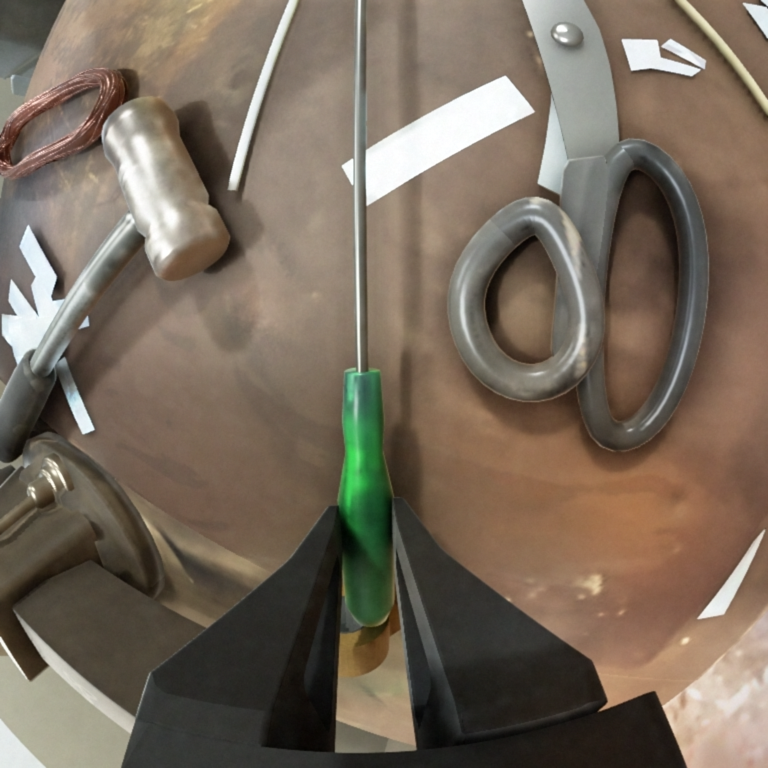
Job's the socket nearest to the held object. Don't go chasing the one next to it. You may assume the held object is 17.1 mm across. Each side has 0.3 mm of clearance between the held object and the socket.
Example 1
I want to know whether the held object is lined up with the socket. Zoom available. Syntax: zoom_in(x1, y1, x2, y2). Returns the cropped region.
zoom_in(270, 450, 470, 650)
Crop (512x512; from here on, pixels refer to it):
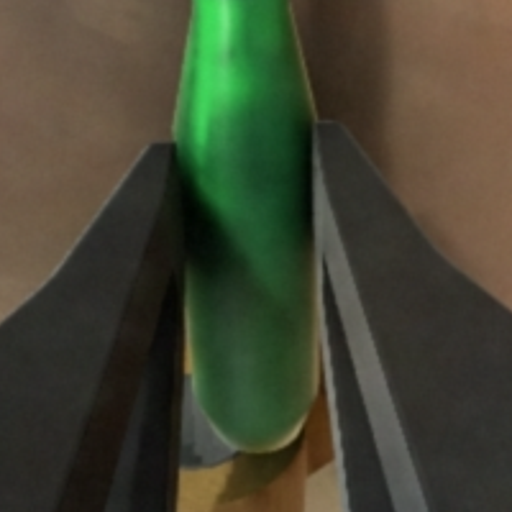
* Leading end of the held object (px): (257, 424)
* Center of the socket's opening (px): (191, 420)
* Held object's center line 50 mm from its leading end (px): (246, 142)
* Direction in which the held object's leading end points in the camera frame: [0.01, 0.97, 0.26]
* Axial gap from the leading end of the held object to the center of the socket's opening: 1.3 mm
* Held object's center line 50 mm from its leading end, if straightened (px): (254, 142)
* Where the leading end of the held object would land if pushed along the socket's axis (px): (257, 430)

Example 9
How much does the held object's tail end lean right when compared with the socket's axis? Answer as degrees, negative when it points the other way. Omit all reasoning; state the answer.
-1.0

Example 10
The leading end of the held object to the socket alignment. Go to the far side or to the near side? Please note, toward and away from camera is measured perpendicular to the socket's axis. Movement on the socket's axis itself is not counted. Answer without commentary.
Far side

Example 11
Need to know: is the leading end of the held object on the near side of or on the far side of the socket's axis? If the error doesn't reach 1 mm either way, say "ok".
Near side
